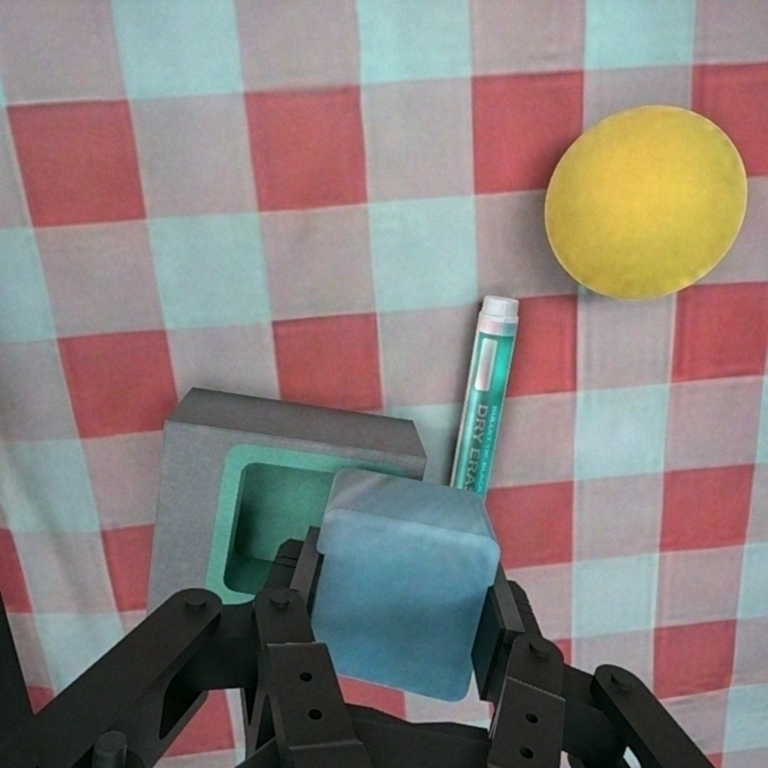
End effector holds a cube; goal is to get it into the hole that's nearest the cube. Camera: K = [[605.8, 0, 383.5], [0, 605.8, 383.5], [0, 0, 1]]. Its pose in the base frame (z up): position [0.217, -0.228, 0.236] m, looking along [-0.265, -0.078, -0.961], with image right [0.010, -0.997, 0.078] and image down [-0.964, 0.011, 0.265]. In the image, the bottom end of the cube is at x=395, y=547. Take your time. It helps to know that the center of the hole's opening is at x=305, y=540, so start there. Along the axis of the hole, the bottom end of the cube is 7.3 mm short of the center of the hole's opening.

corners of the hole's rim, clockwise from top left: x=239, y=459, x=393, y=481, x=366, y=612, x=221, y=596
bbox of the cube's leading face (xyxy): [309, 463, 485, 627]
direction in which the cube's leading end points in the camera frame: [0.02, -0.20, 0.98]
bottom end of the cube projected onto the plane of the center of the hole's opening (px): x=393, y=537
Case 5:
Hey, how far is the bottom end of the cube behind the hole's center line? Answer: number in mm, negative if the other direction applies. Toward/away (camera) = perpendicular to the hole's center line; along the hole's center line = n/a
+1.0
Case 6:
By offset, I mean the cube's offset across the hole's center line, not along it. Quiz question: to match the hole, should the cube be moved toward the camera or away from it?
Toward it
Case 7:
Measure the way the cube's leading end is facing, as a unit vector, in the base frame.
[-0.07, -0.10, -0.99]
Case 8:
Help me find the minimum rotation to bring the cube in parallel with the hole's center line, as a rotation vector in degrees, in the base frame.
[6, -4, 0]
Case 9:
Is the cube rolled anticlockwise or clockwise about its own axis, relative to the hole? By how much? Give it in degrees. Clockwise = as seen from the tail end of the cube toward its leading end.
1° clockwise
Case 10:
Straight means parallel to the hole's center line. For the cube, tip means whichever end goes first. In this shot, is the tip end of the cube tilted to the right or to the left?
It's tilted to the right.
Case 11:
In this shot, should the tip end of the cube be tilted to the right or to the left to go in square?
It should be tilted to the left.
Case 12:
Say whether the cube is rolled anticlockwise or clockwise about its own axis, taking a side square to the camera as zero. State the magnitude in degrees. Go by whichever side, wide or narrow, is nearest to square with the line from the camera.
11° clockwise
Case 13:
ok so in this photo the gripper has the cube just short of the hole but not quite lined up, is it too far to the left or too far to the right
too far to the right
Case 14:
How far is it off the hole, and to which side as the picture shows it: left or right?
31.4 mm to the right
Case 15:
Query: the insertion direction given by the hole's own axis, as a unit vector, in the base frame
[0.00, 0.00, -1.00]
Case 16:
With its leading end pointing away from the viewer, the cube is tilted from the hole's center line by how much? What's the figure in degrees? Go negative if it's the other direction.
+4
